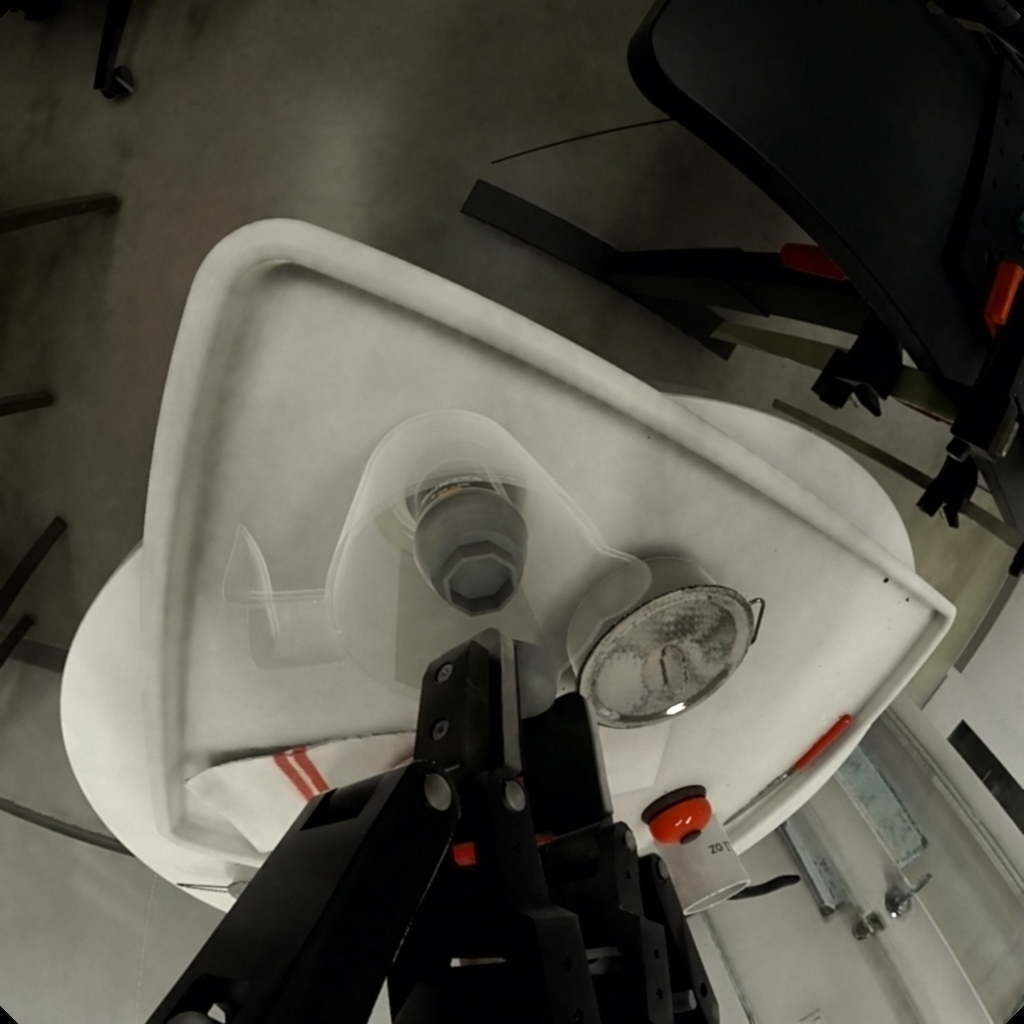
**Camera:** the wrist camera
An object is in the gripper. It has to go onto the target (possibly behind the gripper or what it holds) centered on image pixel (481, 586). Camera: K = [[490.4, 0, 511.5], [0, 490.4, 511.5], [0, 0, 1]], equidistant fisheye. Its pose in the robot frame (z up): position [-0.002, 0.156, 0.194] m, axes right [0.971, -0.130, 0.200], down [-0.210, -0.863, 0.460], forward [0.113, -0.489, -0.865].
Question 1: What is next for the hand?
Tilt the object's tail end 19 deg right and 11 deg closer to the camera, pivoting on its leading end. Move the object 1.2 mm left and 11.2 mm closer to the camera. Then push it straight on.
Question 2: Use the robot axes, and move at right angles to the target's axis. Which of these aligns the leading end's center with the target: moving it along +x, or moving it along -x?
-x
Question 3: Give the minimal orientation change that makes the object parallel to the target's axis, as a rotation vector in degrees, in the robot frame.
[-11, 19, 0]
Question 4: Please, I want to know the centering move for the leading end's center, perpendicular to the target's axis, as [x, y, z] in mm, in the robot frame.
[-1.6, 11.1, 0.0]
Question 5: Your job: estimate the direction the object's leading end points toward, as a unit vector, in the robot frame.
[0.33, 0.19, -0.93]
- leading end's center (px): (507, 668)
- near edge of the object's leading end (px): (495, 638)
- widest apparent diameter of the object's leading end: 108 px
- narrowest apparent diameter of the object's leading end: 54 px
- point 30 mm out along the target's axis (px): (499, 655)
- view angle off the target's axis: 37 deg
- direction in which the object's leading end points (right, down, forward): [0.11, -0.66, 0.75]
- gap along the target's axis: 24.7 mm
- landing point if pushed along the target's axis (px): (492, 612)
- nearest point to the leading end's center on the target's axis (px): (495, 641)
